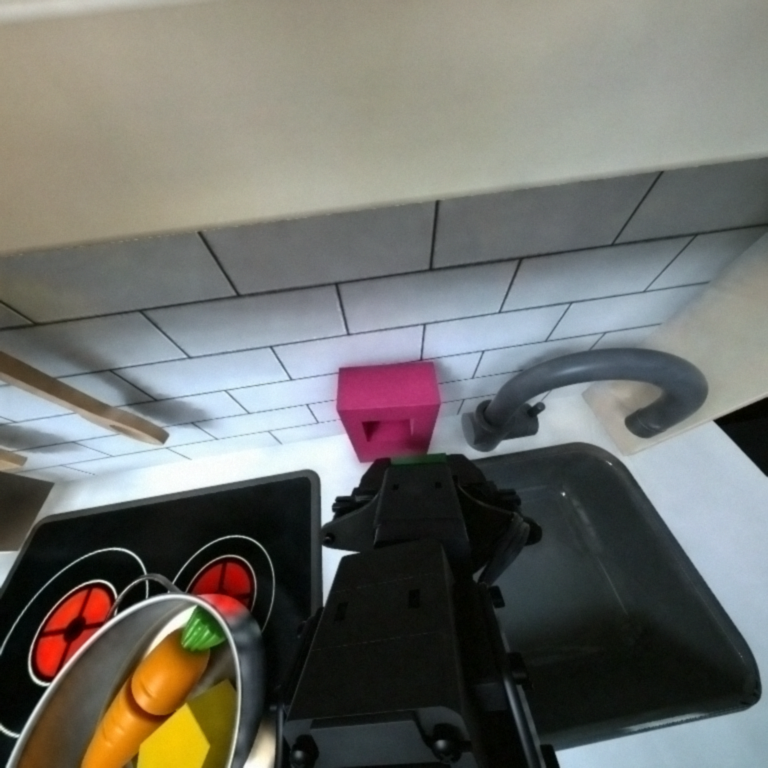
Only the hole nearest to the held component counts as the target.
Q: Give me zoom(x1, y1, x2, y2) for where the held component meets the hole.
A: zoom(300, 360, 490, 550)
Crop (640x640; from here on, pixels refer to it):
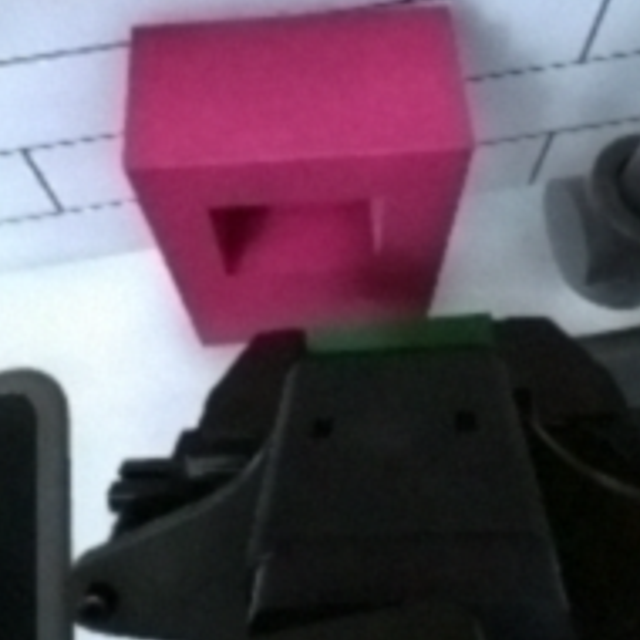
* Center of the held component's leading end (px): (399, 327)
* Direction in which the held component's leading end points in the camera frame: [-0.06, -0.93, 0.36]
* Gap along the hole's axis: 22 mm
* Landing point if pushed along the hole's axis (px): (388, 234)

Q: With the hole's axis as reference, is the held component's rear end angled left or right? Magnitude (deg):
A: 0°

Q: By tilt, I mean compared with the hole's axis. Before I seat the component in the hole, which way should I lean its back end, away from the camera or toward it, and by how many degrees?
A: Toward the camera, by 13 degrees.

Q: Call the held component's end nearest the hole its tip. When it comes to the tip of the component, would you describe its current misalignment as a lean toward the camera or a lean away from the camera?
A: Toward

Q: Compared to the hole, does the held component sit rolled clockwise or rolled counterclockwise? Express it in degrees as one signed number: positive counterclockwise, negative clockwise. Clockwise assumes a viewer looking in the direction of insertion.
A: 6

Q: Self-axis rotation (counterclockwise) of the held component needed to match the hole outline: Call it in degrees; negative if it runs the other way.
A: -6
